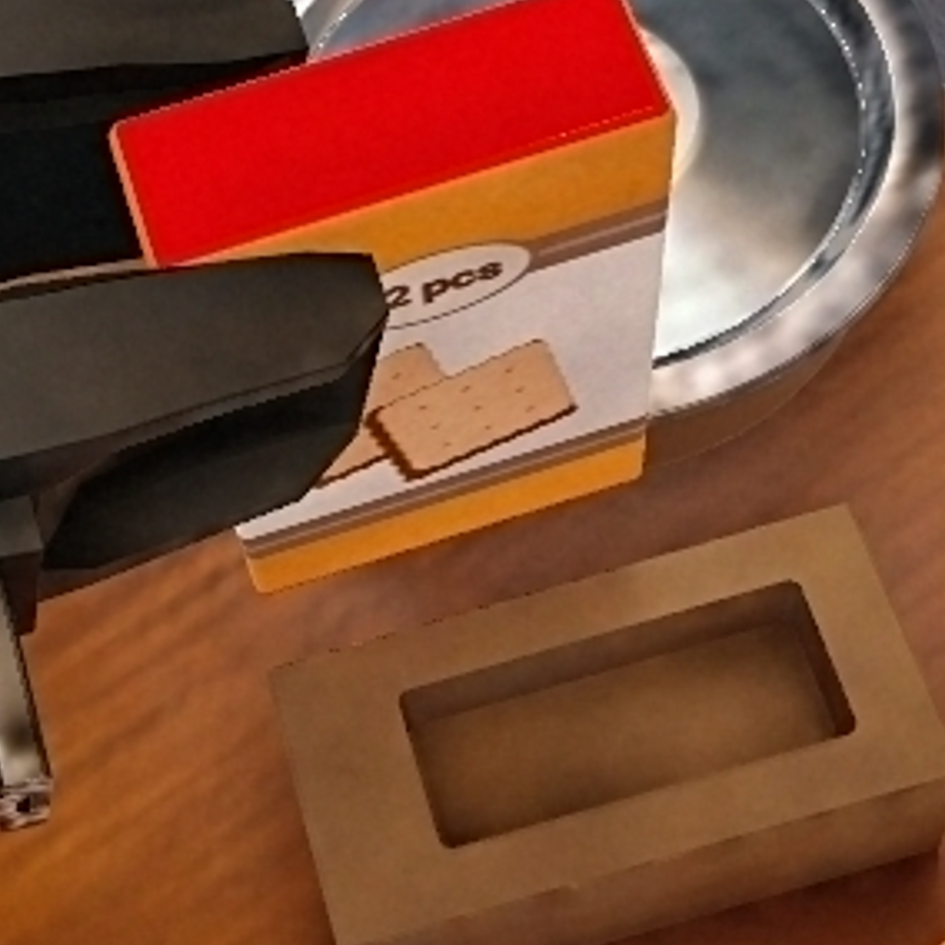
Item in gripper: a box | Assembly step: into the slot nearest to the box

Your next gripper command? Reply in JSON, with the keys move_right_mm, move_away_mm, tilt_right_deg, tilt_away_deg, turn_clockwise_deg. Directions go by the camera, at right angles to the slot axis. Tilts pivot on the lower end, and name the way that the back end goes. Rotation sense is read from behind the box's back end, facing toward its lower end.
{"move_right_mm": 20.1, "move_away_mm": -25.5, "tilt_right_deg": -2, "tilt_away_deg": 4, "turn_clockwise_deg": 2}
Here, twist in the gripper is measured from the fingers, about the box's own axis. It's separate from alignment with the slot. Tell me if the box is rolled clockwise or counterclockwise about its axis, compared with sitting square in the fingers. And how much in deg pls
counterclockwise, 1 deg
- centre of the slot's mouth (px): x=623, y=711
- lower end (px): x=430, y=478
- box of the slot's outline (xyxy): [395, 577, 861, 851]
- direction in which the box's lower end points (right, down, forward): [0.10, 0.39, 0.92]
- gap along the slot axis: 17.0 mm
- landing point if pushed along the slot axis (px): x=441, y=543
